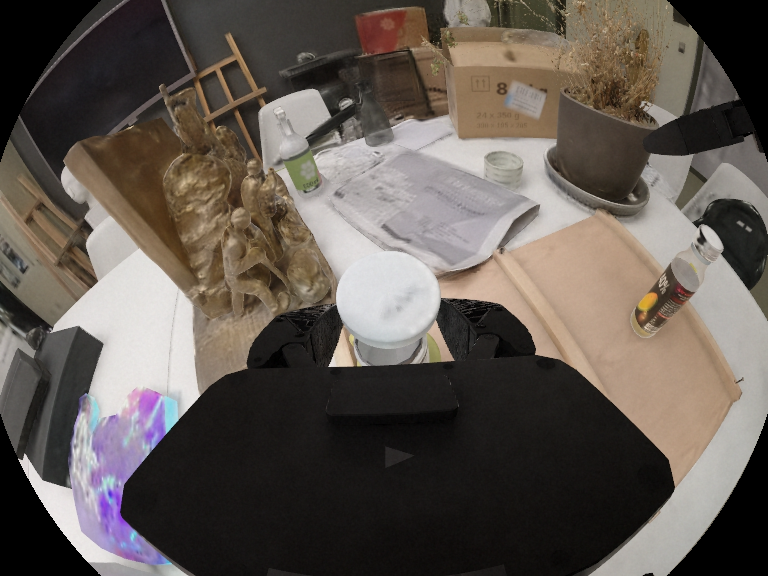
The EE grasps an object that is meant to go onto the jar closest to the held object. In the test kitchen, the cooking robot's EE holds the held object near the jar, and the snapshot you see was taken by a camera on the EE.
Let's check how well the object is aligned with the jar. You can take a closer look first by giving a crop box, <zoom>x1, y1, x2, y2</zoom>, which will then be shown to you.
<zoom>290, 220, 480, 410</zoom>
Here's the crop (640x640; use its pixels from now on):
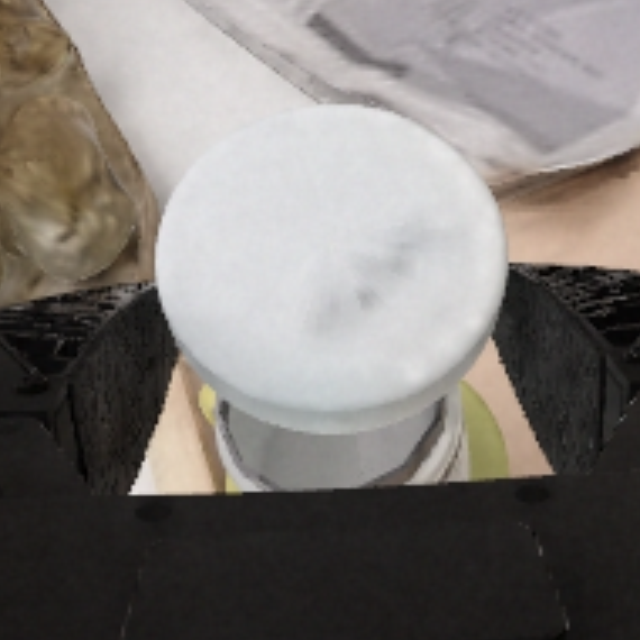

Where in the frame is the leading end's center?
(332, 272)

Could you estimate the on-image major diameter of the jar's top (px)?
237

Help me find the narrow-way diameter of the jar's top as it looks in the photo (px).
206

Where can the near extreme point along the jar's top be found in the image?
(364, 493)

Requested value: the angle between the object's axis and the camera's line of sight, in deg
28

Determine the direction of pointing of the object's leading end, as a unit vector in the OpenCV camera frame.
[0.04, 0.51, 0.86]

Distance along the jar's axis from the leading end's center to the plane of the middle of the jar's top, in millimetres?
50 mm

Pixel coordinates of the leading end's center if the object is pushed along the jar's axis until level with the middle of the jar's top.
(371, 394)

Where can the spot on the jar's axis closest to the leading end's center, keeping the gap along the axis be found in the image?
(277, 266)

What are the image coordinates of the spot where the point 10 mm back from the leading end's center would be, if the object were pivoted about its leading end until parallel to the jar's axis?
(321, 239)

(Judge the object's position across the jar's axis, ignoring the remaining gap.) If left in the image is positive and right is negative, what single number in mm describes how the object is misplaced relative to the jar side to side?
-9 mm

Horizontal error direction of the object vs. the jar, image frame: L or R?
R

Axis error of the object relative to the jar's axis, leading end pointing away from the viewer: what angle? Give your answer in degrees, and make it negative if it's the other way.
7

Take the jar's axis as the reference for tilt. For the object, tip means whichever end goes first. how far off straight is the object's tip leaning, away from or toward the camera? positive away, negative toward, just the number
+7°

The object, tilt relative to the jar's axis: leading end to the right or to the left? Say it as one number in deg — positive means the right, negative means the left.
-7

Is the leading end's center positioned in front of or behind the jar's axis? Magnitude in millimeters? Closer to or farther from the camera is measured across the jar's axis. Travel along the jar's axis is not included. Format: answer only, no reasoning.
5 mm in front

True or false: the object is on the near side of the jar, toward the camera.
True
